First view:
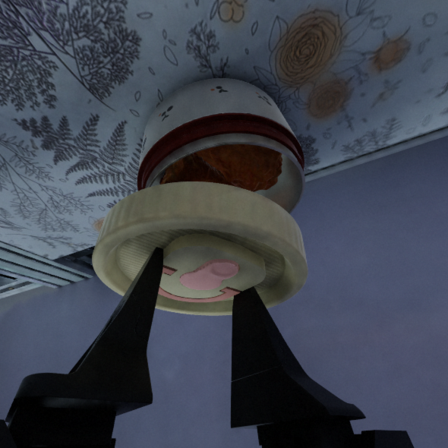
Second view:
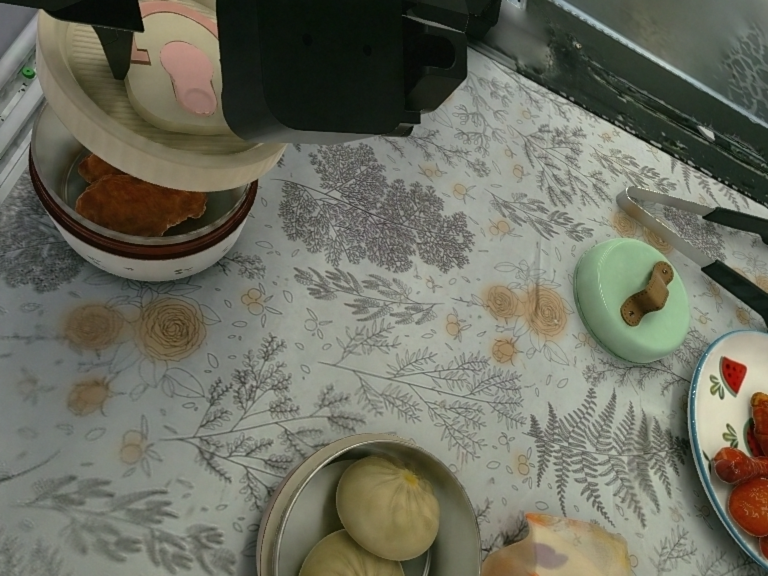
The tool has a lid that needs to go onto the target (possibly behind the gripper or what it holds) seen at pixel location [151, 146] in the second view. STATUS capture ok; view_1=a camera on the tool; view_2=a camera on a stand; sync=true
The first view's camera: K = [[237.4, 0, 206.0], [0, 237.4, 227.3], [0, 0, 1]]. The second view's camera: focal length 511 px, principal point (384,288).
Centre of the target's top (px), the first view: (224,207)
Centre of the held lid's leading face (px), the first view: (201,253)
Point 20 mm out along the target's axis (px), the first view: (229,231)
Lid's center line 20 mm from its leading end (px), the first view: (199,283)
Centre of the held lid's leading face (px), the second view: (178,87)
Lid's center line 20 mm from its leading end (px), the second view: (187,59)
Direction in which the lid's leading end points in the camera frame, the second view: [-0.52, 0.36, 0.78]
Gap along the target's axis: 33 mm
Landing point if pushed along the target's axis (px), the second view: (177,127)
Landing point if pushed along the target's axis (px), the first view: (196,210)

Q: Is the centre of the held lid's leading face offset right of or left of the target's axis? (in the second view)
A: Right

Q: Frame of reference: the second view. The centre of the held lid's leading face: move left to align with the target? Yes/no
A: Yes

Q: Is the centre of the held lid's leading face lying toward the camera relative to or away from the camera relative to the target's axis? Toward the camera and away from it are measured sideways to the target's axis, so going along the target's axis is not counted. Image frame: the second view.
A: Away

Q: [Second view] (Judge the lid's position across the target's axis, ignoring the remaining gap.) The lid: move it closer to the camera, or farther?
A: Closer

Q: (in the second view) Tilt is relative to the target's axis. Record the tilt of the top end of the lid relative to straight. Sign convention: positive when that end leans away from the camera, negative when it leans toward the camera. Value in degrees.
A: 2.6°

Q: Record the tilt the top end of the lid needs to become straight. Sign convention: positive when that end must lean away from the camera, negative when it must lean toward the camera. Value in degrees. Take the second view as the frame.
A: -2.6°

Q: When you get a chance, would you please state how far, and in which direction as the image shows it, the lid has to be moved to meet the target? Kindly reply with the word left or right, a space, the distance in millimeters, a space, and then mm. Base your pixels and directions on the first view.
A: right 19 mm

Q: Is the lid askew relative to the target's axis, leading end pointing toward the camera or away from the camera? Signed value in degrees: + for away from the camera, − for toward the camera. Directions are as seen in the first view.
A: +6.5
